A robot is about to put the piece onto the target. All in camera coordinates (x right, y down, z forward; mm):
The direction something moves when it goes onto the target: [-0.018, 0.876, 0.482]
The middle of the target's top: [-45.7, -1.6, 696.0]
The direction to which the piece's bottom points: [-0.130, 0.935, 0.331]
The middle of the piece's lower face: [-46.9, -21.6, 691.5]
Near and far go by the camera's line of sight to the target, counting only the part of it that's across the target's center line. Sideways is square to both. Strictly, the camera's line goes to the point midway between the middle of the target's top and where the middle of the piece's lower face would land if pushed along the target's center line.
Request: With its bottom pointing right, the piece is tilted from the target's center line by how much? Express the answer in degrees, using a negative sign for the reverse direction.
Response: -7

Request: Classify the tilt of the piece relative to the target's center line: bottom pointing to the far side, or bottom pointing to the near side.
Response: Near side

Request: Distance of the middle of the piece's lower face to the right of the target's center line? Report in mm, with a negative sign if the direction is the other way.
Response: -1.1

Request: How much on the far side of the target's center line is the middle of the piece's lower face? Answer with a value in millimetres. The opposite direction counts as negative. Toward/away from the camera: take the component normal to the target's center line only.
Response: 5.8
